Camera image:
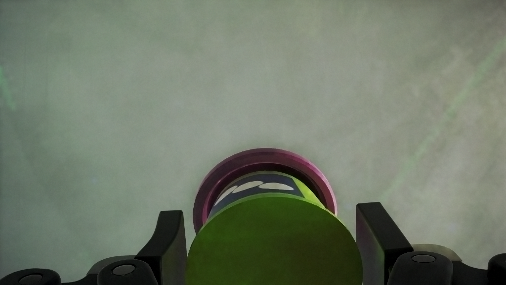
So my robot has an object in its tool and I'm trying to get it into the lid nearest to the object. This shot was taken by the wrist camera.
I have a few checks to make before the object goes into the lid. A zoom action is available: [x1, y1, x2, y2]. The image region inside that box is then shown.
[150, 45, 390, 285]
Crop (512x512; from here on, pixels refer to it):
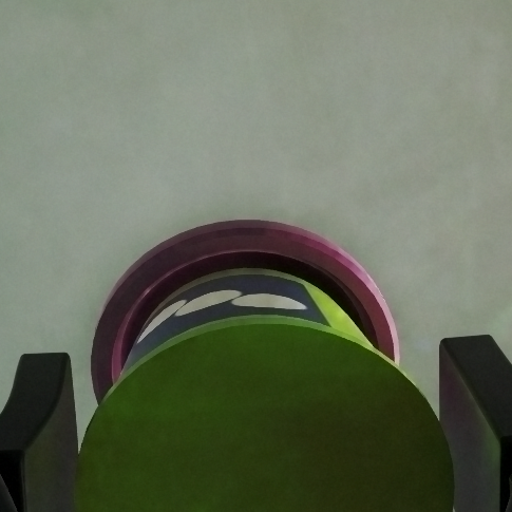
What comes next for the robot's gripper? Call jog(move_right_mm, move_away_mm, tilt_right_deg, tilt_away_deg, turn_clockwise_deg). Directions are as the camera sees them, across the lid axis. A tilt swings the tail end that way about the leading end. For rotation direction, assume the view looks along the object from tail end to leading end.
jog(-0.3, 0.8, 1, 5, 0)
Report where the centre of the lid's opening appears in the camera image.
(245, 368)
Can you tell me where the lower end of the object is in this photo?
(247, 371)
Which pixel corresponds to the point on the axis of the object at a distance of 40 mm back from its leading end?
(249, 476)
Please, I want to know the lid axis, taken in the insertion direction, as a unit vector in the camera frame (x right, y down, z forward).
[-0.01, -0.29, 0.96]
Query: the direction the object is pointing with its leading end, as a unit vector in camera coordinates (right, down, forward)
[0.01, -0.21, 0.98]
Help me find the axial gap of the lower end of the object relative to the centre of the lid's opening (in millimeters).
3 mm
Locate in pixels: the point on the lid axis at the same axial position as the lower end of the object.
(245, 375)
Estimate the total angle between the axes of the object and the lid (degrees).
5°
